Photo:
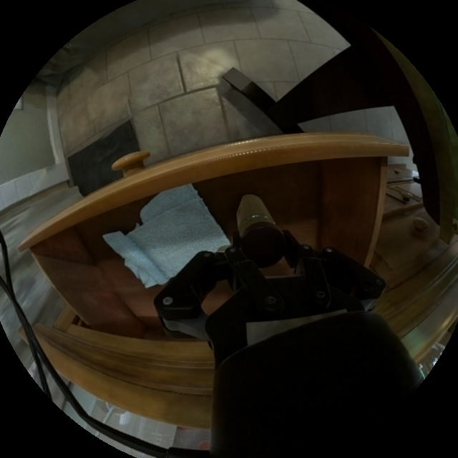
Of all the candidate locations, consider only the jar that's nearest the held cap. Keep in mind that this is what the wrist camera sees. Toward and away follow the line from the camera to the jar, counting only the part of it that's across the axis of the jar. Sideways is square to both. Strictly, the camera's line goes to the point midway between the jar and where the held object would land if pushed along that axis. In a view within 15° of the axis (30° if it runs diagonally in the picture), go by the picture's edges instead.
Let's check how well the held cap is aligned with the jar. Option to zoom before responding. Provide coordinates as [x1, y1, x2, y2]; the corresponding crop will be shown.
[210, 180, 310, 280]
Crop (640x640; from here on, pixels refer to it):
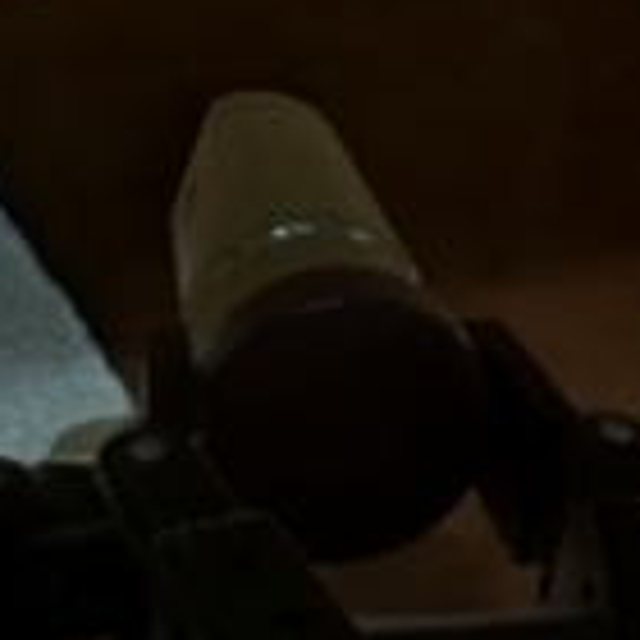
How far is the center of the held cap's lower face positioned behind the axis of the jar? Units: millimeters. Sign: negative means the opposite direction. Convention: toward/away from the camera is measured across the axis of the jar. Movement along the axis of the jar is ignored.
-0.8
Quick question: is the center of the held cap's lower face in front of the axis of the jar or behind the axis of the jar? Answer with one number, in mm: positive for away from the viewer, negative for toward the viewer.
-0.8
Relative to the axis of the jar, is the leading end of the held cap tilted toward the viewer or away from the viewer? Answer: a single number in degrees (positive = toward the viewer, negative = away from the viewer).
-3
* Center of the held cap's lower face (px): (331, 400)
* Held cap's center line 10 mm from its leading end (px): (343, 435)
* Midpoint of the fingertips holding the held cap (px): (323, 375)
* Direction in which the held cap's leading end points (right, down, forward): [0.00, -0.42, 0.91]
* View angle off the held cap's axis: 31 degrees
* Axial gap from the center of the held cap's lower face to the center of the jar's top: 9.4 mm
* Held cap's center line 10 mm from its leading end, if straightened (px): (343, 438)
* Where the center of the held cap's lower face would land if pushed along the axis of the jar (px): (321, 369)
